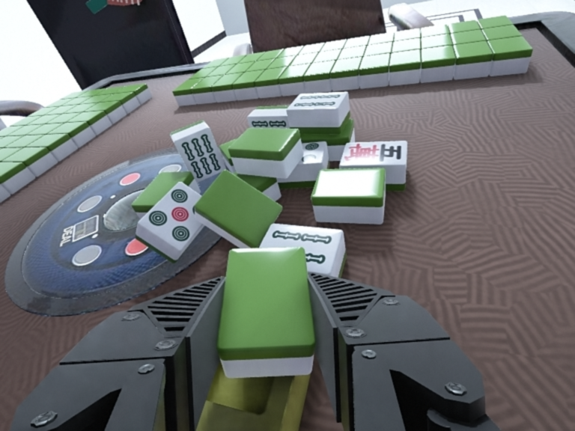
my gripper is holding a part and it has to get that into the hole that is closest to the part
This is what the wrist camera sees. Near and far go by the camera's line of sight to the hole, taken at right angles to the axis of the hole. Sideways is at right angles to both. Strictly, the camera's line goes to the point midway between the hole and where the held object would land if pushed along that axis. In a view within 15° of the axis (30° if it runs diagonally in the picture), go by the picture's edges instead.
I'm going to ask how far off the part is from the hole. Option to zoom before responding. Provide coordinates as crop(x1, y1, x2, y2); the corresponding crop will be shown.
crop(180, 151, 460, 431)
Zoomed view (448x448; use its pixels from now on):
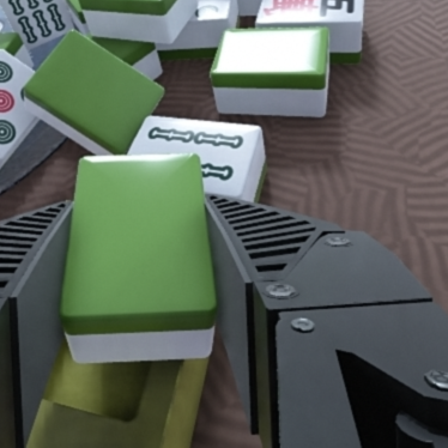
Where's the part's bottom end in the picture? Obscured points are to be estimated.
(142, 273)
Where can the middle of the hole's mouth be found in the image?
(104, 312)
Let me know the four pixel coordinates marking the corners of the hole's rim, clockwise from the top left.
(83, 231), (185, 245), (133, 424), (10, 390)
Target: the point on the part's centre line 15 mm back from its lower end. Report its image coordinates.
(140, 244)
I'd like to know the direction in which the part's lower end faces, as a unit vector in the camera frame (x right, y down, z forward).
[0.00, 0.76, 0.65]
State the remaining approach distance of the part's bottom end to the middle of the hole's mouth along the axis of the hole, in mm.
7 mm
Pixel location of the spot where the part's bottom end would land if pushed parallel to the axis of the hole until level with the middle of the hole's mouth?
(148, 285)
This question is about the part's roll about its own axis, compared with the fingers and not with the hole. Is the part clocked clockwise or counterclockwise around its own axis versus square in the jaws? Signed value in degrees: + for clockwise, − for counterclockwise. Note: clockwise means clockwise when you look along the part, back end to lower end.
+1
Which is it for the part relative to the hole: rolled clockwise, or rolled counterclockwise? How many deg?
18° counterclockwise
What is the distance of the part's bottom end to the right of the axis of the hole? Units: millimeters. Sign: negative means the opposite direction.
+15
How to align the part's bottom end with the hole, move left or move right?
left
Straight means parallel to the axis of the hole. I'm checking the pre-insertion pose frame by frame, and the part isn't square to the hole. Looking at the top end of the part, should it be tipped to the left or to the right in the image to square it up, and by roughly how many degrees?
To the left, about 11°
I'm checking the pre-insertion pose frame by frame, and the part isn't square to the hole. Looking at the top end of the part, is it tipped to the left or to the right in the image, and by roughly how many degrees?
To the right, about 11°
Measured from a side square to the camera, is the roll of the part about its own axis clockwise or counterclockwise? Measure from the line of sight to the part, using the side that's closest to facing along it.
clockwise
